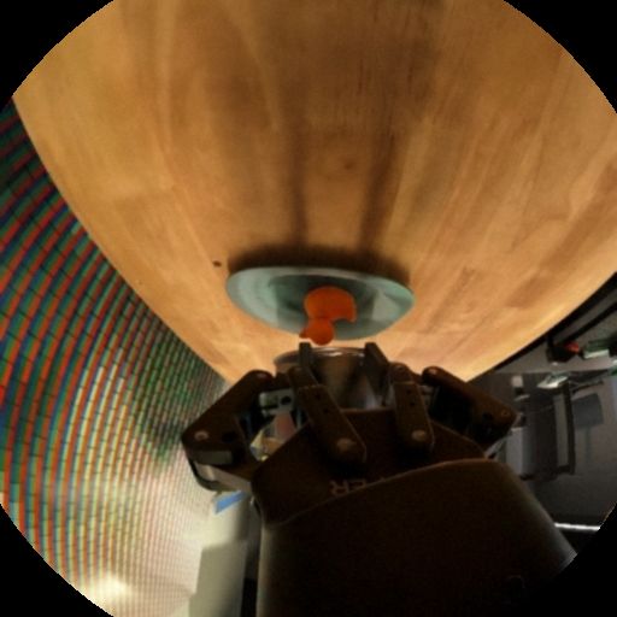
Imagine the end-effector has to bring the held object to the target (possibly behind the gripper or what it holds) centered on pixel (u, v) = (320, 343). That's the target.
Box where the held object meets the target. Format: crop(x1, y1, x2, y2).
crop(260, 310, 420, 470)
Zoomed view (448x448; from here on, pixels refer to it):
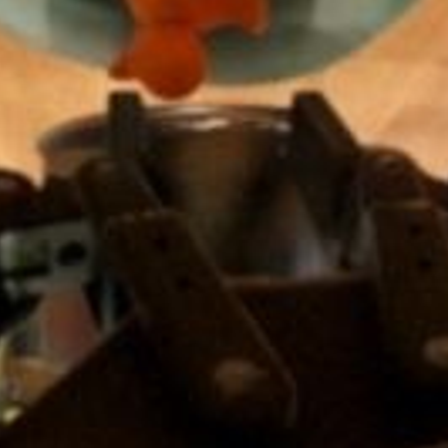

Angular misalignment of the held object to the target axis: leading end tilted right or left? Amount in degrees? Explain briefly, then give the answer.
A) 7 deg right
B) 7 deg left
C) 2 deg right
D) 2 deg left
Leading end at (188, 146)
20 mm back along its center line: (190, 208)
If it were straight, that would be at (182, 207)
The difference has a component of 7.8 px right
At about 3.26 px/mm, that's 7.8 / 3.26 = 2.4 mm
Its rear end leans asin(2.4 / 20) = 7° that way, so its leading end points left
Answer: B

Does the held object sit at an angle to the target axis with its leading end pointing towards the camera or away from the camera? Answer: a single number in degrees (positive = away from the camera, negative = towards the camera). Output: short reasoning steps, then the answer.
If it were straight, the held object would be seen about 71° from end-on
It's seen about 77° from end-on
Its rear end leans 77 - 71 = 6° away from the camera, so its leading end points towards the camera
Answer: -6
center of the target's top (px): (168, 94)
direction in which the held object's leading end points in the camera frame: [-0.01, -0.90, 0.43]
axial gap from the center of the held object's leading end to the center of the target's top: 13.2 mm
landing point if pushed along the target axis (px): (191, 107)
